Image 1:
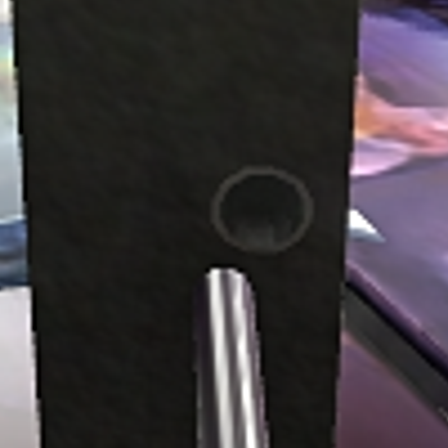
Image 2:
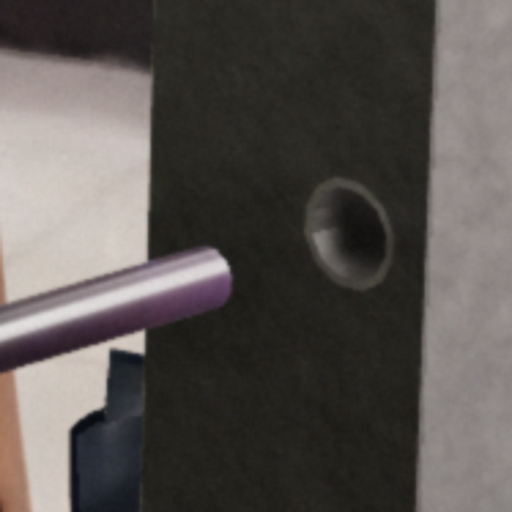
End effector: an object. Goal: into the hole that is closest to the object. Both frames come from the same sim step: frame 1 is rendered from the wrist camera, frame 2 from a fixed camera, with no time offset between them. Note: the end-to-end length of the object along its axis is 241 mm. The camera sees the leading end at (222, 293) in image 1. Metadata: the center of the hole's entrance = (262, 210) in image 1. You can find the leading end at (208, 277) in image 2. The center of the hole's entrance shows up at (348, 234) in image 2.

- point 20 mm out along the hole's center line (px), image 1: (273, 278)
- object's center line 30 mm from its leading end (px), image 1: (238, 422)
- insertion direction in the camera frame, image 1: [-0.03, -0.51, 0.86]
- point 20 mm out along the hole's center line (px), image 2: (240, 267)
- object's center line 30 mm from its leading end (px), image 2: (40, 332)
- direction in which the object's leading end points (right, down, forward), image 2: [0.65, -0.20, 0.73]
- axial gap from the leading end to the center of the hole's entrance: 18.2 mm
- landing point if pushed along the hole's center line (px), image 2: (307, 247)
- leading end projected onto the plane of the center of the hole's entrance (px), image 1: (216, 231)
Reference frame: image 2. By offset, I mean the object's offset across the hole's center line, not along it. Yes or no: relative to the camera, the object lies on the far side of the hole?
Yes
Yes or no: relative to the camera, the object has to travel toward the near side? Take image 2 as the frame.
Yes
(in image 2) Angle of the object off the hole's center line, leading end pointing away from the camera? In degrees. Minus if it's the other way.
0.5
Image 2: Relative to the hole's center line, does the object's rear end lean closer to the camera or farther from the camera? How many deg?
closer, 0.5°
